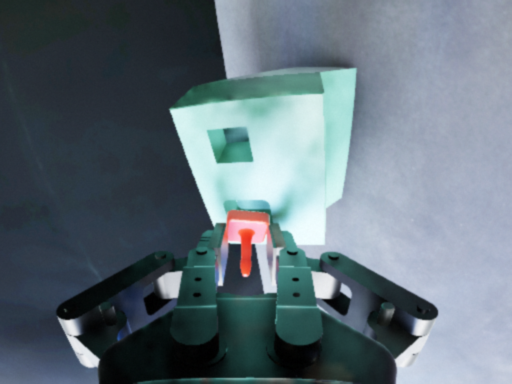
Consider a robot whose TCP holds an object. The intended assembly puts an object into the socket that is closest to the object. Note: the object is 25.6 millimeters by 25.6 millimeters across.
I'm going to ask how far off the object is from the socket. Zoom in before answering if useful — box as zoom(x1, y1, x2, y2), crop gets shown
zoom(210, 170, 340, 300)
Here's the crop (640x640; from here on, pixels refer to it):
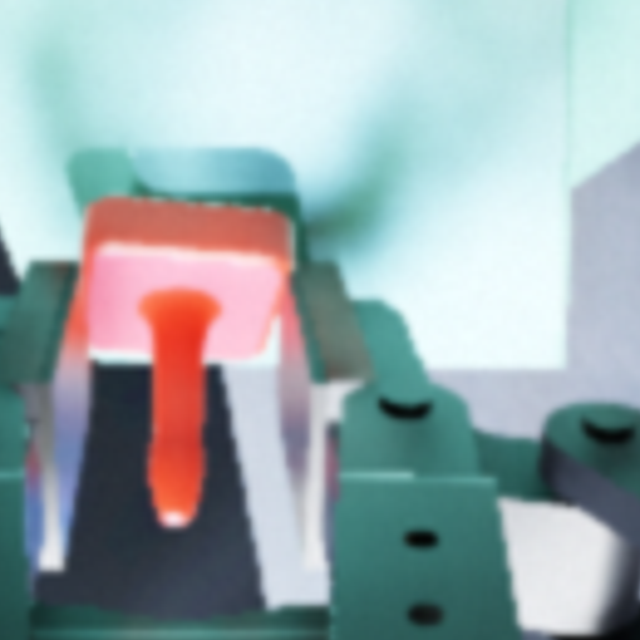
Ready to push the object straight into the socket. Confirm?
No. Tilt the object's rear end 11 degrees left and 5 degrees toward the camera, pivoting on its leading end. Twist it 19 degrees counterclockwise, as seen from its rear end. Then guide it straight in.
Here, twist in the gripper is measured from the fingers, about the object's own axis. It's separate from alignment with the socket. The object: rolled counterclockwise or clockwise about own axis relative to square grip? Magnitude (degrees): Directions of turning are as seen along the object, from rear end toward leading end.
7 degrees clockwise
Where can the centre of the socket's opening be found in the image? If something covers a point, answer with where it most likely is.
[192, 231]
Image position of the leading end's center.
[180, 256]
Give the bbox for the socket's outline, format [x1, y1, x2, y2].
[56, 146, 318, 306]
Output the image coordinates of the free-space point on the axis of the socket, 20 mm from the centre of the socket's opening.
[162, 353]
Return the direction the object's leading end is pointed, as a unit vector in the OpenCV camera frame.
[0.00, -0.75, 0.66]
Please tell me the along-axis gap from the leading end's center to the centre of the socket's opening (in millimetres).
4.4
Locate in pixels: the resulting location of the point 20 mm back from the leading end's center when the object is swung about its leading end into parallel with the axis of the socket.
[148, 382]
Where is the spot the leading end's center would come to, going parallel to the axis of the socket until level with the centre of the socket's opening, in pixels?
[186, 231]
